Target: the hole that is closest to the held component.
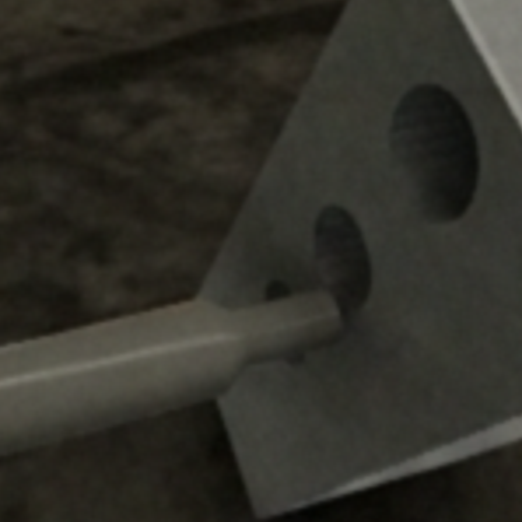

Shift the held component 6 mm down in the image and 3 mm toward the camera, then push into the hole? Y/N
No. That move goes the wrong way. Move the held component 6 mm up in the image and 3 mm toward the camera. Then push it straight in.
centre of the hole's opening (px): [340, 258]
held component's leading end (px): [327, 316]
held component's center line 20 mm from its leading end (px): [144, 363]
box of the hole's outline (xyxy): [313, 204, 371, 311]
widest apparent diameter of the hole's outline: 110 px
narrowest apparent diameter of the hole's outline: 53 px
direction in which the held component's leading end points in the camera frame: [0.96, -0.23, 0.17]
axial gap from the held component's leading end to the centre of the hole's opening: 2 mm
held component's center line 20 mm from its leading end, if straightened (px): [144, 362]
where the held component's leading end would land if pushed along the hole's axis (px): [341, 313]
